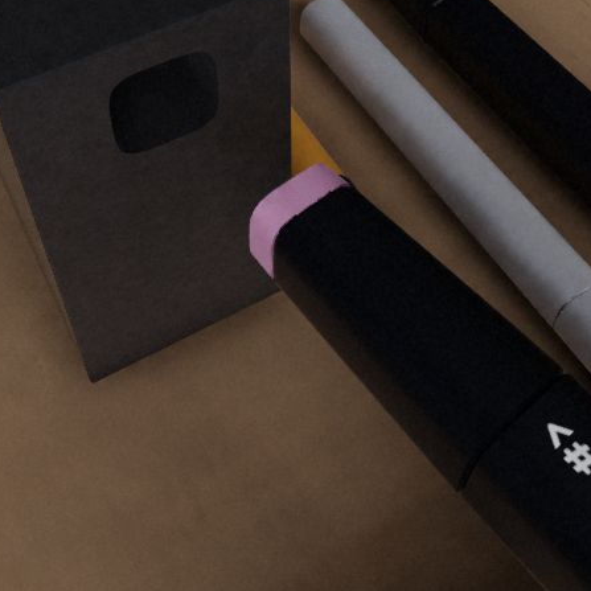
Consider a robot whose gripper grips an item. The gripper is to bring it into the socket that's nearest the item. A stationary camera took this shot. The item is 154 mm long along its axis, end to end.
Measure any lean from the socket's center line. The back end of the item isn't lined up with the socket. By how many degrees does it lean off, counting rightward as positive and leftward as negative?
+10°

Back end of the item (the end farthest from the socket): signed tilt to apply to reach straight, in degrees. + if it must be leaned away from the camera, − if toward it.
-5°

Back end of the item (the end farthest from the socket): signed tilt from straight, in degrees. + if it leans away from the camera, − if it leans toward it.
5°

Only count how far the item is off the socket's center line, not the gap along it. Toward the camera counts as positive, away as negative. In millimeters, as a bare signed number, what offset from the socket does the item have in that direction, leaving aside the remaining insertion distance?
-2.3

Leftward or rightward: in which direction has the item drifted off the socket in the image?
Rightward

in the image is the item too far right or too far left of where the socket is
too far right

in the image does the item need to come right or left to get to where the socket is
left
